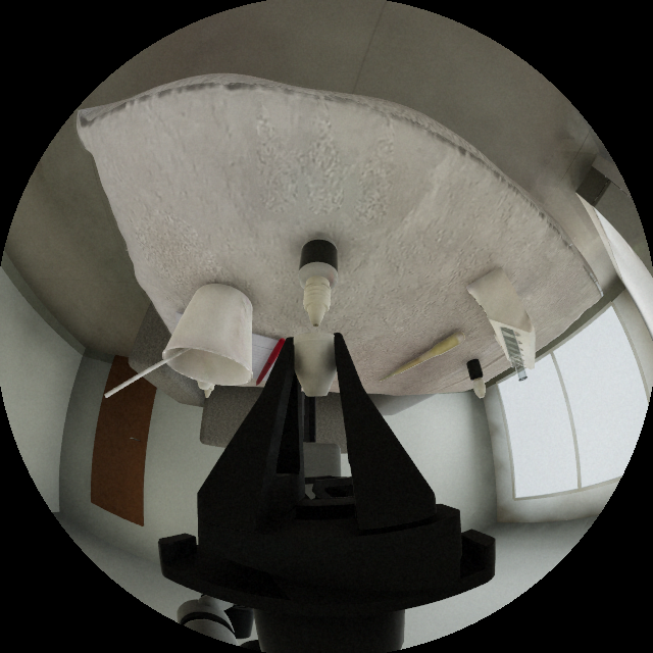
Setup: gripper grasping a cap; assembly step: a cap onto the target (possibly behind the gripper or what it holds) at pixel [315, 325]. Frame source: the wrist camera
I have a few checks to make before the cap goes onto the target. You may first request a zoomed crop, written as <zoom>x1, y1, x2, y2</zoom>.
<zoom>260, 320, 370, 430</zoom>
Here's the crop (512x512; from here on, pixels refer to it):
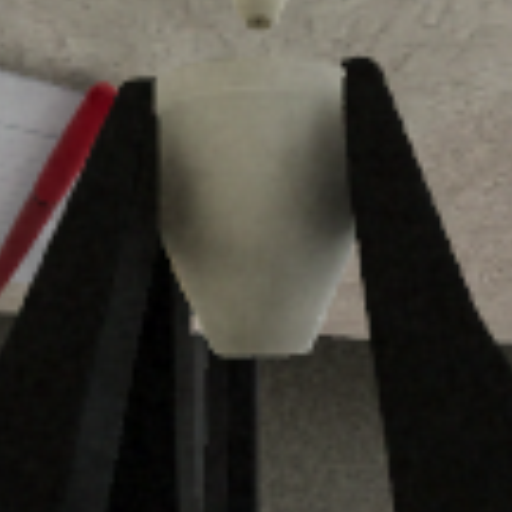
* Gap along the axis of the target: 7.1 mm

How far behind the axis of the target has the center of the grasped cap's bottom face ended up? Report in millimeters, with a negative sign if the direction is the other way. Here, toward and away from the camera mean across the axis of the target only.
-0.2

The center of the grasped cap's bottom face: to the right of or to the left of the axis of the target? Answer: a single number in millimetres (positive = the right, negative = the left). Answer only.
-0.3
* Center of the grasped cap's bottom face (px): (254, 84)

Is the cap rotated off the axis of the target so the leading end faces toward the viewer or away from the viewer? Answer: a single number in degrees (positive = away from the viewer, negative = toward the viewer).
-14

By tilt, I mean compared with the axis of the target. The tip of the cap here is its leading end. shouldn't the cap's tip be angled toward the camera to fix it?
no
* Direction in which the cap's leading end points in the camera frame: [-0.04, -0.95, 0.31]
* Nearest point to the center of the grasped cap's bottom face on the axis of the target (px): (258, 85)
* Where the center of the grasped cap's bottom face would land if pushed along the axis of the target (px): (255, 22)
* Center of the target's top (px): (258, 23)
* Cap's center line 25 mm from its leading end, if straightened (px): (254, 336)
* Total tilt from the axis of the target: 15 degrees
